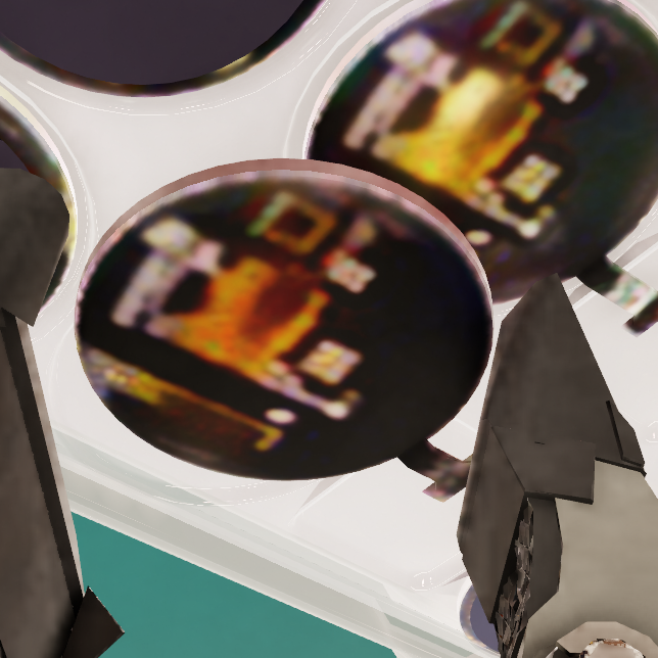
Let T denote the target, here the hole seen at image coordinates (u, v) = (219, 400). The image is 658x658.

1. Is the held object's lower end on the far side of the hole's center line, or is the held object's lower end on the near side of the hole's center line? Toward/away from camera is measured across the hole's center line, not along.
near side

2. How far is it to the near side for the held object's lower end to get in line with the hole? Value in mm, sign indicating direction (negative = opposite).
-34.0

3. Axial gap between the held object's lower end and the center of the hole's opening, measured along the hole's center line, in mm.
22.4 mm

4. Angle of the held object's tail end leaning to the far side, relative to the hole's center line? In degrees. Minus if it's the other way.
0

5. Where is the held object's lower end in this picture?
(284, 330)

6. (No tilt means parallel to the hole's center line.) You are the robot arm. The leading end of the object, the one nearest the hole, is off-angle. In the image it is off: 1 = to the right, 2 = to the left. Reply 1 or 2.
1

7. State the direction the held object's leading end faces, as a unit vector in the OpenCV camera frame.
[0.01, -0.80, 0.61]

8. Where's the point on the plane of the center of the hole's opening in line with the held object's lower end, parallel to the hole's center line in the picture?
(270, 204)
